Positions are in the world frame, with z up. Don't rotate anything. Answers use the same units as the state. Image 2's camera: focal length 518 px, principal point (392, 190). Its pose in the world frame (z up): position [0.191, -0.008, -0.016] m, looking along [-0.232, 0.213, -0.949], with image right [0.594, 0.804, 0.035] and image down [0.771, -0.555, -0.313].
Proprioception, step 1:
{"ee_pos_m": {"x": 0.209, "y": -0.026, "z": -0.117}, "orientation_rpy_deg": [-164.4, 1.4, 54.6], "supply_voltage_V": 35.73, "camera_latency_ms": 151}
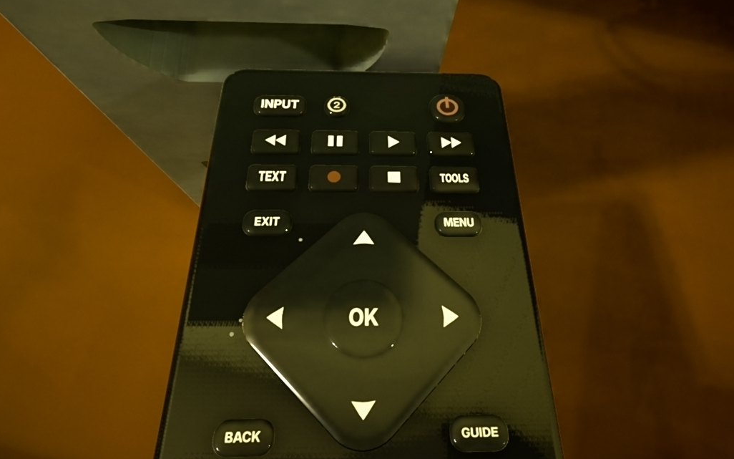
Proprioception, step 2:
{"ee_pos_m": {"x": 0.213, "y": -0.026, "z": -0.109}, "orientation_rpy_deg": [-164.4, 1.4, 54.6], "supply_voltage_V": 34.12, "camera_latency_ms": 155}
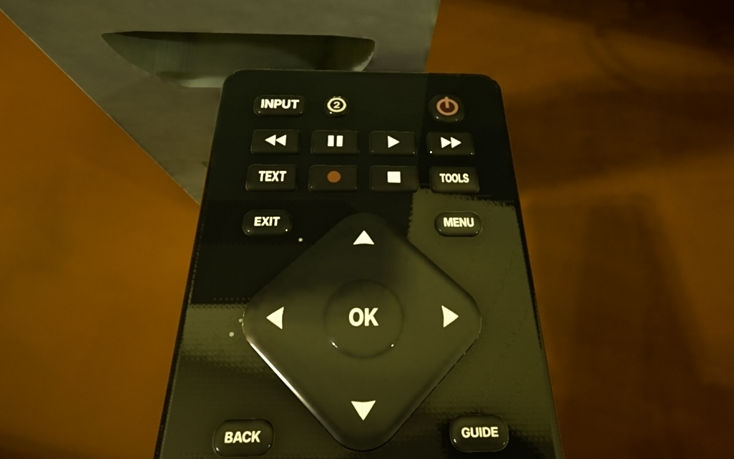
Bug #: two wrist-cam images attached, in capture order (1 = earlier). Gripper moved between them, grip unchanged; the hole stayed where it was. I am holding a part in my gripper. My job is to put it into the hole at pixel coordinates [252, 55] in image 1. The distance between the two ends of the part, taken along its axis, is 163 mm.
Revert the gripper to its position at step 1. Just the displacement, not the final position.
{"x": -0.004, "y": 0.000, "z": -0.008}
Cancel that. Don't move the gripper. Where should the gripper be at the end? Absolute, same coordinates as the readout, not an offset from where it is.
{"x": 0.213, "y": -0.026, "z": -0.109}
